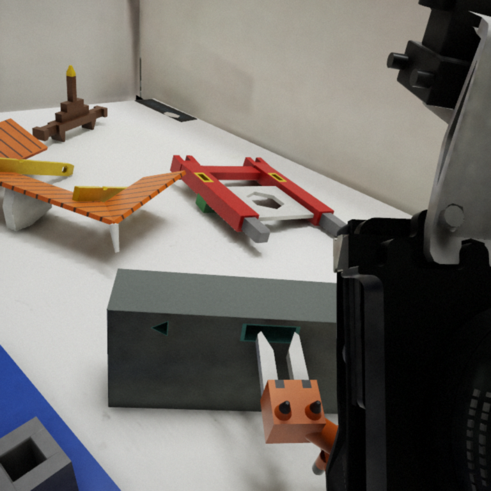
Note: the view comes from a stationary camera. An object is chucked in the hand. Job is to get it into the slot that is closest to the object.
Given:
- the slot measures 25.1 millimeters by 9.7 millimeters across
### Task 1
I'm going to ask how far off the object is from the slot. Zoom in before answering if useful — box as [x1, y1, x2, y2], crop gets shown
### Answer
[170, 290, 360, 480]
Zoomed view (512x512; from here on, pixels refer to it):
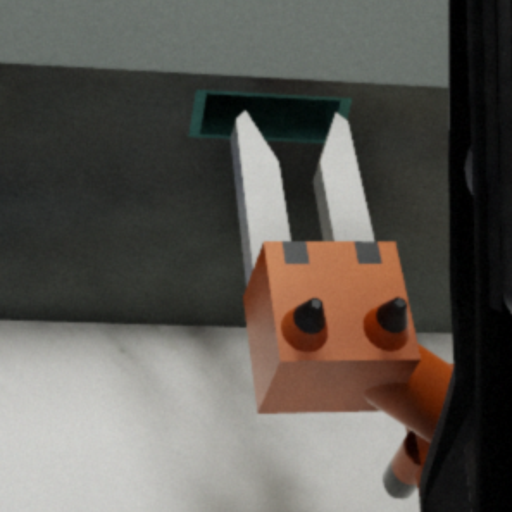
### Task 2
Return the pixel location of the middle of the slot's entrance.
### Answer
[270, 117]
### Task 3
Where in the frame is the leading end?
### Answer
[287, 120]
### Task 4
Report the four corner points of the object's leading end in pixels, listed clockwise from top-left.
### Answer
[237, 109], [343, 112], [336, 131], [231, 129]
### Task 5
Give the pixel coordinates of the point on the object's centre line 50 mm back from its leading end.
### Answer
[331, 383]
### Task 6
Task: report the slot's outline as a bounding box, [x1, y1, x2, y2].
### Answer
[199, 93, 340, 140]
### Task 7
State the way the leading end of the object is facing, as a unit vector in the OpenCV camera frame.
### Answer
[-0.09, -0.70, 0.71]
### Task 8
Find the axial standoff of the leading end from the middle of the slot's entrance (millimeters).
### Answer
1 mm
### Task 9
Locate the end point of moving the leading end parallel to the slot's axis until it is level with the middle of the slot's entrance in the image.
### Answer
[286, 116]
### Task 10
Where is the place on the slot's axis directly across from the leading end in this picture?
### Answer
[270, 122]
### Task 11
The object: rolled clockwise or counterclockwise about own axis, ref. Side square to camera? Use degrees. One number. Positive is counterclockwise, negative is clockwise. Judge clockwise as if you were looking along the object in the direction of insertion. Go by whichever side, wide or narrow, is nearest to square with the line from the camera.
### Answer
-17
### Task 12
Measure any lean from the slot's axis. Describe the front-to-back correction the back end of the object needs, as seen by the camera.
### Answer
Leaning toward the camera
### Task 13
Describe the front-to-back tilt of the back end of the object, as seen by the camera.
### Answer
Leaning away from the camera
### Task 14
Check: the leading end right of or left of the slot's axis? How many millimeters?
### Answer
right, 3 mm
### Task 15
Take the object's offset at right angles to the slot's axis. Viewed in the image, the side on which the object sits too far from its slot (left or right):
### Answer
Right
